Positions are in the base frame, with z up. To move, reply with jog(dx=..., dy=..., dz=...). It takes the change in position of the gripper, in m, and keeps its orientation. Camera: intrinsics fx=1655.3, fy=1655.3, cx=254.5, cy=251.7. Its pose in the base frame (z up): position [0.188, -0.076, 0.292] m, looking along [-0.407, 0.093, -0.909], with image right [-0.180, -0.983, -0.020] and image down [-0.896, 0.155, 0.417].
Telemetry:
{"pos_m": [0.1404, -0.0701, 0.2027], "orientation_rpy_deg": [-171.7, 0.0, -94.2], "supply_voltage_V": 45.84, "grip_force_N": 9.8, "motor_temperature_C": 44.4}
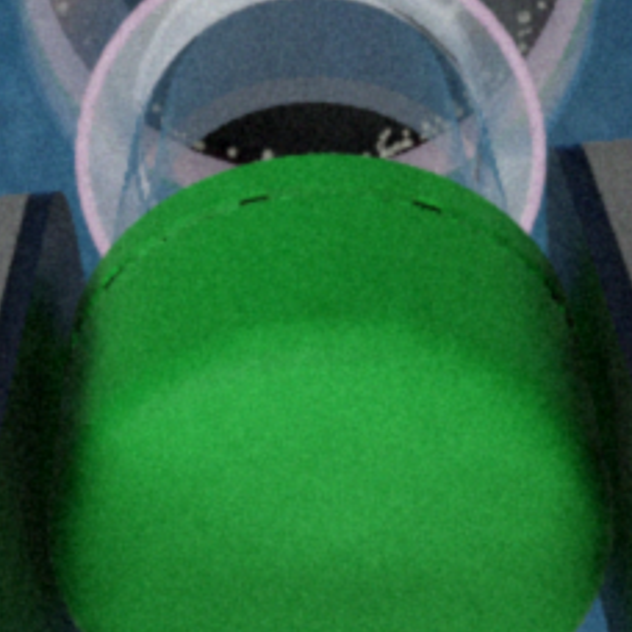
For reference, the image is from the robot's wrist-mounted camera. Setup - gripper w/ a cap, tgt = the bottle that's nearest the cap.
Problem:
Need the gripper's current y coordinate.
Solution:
-0.0701 m
